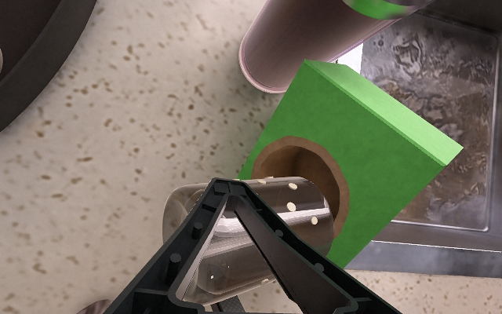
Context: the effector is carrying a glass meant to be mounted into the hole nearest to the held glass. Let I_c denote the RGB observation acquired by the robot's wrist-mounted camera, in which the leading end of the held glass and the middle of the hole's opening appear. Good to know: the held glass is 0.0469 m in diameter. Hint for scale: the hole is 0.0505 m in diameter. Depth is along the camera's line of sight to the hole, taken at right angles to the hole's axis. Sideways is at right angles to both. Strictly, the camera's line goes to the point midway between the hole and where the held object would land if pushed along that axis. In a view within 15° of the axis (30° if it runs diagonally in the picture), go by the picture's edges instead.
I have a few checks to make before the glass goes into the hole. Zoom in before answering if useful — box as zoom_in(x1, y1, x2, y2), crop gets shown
zoom_in(150, 0, 450, 300)
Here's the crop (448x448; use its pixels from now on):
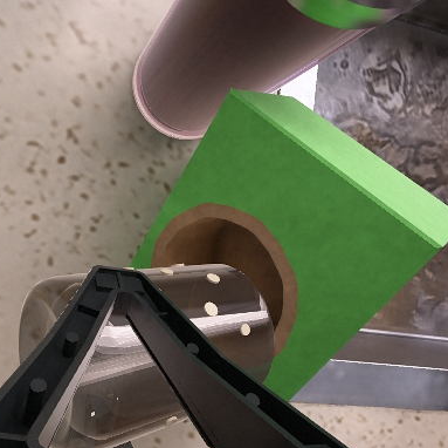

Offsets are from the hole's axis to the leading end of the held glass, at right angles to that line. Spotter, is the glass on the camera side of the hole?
Yes

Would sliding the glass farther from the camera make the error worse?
No

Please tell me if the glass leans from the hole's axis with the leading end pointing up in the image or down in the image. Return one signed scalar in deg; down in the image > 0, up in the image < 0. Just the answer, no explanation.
13

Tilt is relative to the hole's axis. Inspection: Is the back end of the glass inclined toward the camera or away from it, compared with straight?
The back end is inclined 13° away from the camera.

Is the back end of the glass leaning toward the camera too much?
No

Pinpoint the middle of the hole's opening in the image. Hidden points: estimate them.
(216, 288)

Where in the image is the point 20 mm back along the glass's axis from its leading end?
(178, 339)

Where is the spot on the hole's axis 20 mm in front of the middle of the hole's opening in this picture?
(183, 303)

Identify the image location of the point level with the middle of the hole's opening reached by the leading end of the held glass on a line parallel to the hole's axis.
(242, 319)

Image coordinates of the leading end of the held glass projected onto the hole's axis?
(200, 295)
